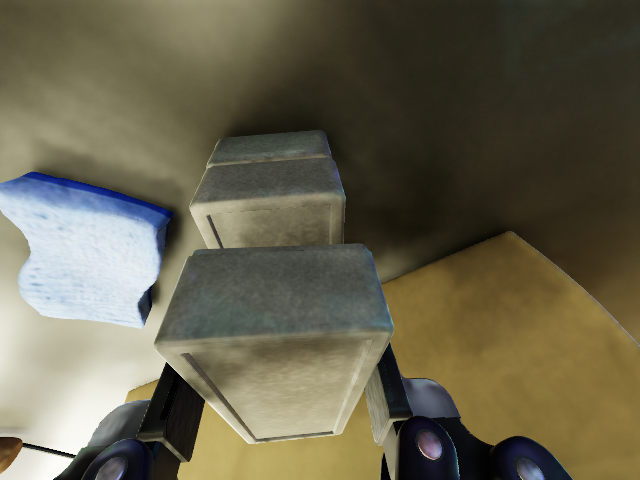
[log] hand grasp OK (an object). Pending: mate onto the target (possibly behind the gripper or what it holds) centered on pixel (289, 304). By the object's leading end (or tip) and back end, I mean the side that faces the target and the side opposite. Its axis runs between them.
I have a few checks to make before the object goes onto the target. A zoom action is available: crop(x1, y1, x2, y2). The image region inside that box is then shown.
crop(60, 90, 440, 470)
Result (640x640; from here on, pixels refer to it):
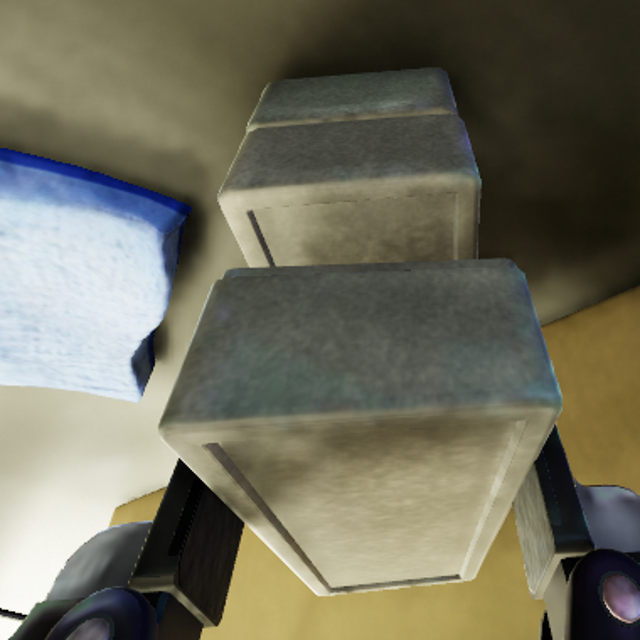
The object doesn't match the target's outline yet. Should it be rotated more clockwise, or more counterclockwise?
It should be rotated more counterclockwise.
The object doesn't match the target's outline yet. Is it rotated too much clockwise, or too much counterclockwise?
It's rotated too much clockwise.
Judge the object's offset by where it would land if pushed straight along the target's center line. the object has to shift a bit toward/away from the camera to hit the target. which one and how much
toward, 4 mm
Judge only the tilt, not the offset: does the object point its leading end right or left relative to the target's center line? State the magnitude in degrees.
right, 0.5 degrees
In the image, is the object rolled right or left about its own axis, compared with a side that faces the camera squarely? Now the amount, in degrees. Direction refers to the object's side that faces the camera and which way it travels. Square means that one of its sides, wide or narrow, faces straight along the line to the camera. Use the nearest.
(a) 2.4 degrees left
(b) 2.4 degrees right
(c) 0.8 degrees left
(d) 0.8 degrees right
a
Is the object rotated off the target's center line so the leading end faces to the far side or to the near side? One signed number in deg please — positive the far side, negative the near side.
-1.0
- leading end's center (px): (388, 420)
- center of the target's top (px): (386, 361)
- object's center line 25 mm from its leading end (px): (388, 524)
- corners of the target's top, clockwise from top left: (208, 190), (483, 167), (471, 442), (338, 457)
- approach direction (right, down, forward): [-0.10, -0.68, 0.72]
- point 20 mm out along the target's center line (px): (387, 427)
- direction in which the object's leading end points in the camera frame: [-0.09, -0.70, 0.71]
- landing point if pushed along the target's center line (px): (387, 368)
